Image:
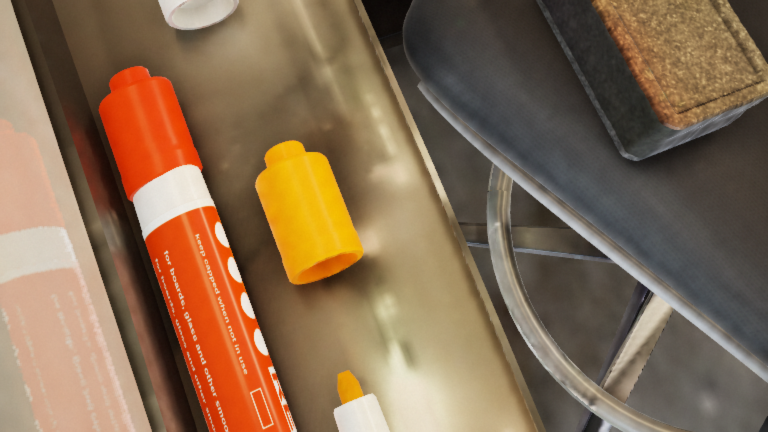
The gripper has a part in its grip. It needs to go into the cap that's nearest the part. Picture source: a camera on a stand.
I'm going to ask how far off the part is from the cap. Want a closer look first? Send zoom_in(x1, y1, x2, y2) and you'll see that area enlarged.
zoom_in(200, 192, 440, 432)
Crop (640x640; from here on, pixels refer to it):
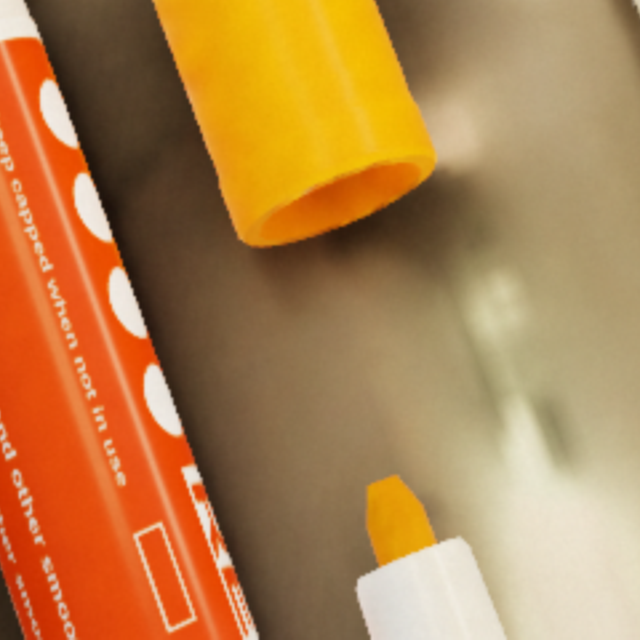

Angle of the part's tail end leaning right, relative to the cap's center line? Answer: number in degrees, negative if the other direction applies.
-1

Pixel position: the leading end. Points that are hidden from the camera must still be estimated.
(381, 481)

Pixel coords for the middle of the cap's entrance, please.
(340, 201)

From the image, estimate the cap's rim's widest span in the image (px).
165 px

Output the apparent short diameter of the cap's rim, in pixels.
39 px

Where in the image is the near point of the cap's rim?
(334, 182)

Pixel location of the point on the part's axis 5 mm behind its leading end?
(404, 541)

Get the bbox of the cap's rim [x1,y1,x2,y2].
[262, 164, 416, 237]

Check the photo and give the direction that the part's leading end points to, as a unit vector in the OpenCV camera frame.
[-0.38, -0.89, 0.27]

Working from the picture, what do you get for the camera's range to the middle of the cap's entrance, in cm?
16.7 cm

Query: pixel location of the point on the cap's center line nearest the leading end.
(445, 458)

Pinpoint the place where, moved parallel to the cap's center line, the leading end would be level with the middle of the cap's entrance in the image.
(276, 216)
